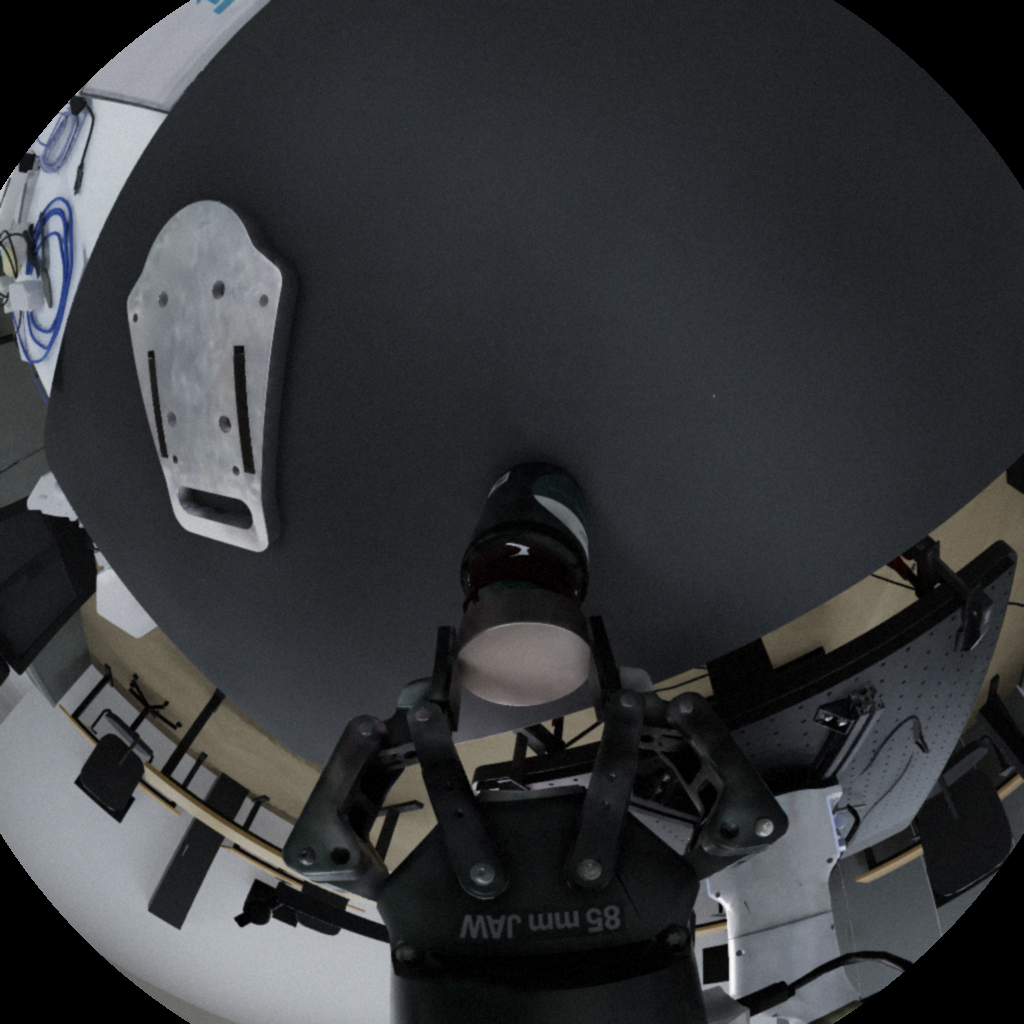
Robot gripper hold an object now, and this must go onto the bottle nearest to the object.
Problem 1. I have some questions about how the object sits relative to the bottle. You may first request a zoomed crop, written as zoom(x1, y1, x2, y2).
zoom(440, 530, 680, 770)
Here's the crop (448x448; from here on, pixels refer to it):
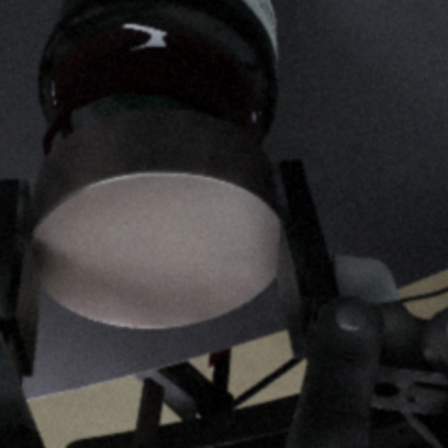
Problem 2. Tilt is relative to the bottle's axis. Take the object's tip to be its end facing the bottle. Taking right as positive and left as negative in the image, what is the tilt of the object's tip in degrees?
-9.3°
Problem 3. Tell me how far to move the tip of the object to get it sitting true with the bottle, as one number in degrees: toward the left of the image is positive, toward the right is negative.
-9.3°
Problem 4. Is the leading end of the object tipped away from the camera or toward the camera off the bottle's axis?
Toward
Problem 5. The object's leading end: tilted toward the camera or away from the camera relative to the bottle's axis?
Toward
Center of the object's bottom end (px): [154, 197]
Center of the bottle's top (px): [143, 168]
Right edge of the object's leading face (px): [272, 201]
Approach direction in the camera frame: [0.13, -0.46, 0.88]
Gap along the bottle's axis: 9 mm
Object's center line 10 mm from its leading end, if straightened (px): [149, 229]
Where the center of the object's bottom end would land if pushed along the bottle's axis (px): [159, 171]
